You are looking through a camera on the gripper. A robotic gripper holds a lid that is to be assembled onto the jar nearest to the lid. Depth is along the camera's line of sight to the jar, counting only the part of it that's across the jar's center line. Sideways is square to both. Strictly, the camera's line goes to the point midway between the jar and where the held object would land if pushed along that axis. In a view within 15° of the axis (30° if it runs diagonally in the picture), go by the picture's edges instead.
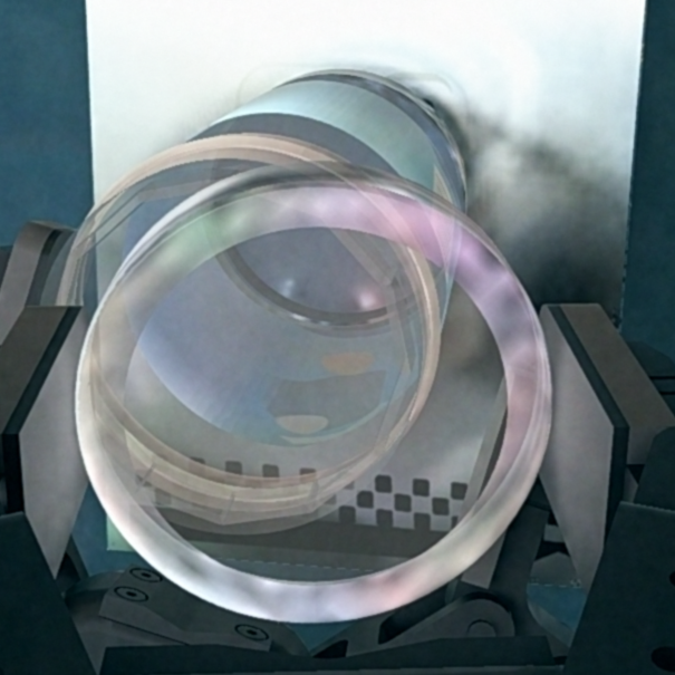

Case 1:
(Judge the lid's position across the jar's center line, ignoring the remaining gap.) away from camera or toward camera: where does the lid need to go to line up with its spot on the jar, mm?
away from camera, 7.2 mm

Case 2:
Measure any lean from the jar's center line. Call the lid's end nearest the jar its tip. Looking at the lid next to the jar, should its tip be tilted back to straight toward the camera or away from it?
Its tip should be tilted back toward the camera.

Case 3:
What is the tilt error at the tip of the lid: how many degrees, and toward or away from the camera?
6° away from the camera

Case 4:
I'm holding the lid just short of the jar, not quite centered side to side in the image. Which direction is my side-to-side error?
Rightward.

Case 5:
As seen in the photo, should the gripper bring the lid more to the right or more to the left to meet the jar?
It should bring it more to the left.

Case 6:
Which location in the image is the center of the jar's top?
(225, 353)

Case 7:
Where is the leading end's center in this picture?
(317, 380)

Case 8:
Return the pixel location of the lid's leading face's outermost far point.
(216, 562)

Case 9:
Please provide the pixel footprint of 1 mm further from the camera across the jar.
6.9

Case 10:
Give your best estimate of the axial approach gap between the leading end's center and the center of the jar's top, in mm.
9.7 mm

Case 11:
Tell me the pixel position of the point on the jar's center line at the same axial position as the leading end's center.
(206, 379)

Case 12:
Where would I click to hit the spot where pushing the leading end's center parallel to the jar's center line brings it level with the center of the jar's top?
(329, 353)

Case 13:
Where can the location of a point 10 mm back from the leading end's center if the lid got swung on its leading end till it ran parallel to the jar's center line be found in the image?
(303, 412)

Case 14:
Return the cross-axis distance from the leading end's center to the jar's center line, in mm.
14.0 mm
